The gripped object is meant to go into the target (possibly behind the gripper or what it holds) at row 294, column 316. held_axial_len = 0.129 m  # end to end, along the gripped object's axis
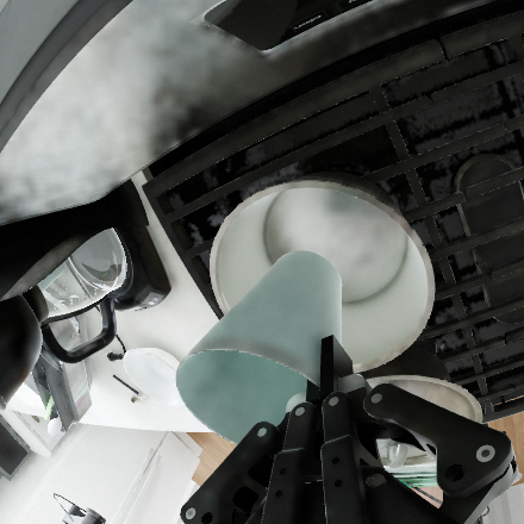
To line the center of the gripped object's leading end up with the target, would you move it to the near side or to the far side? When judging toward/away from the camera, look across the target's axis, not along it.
far side

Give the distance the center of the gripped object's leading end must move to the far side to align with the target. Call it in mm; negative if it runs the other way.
11.2

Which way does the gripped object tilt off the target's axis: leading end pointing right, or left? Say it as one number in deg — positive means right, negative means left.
-1

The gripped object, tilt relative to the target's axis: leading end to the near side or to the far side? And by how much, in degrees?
near side, 1°

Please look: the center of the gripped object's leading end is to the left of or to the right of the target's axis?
left

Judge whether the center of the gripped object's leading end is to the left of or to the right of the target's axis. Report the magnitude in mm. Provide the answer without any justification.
left, 11.4 mm
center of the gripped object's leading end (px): (306, 280)
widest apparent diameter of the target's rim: 215 px
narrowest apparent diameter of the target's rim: 178 px
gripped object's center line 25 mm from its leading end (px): (299, 298)
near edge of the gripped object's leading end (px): (317, 252)
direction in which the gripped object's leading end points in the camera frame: [0.14, -0.37, 0.92]
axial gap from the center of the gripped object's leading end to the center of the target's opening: 3.3 mm
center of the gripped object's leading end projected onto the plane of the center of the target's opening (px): (307, 278)
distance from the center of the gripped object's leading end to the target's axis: 16.0 mm
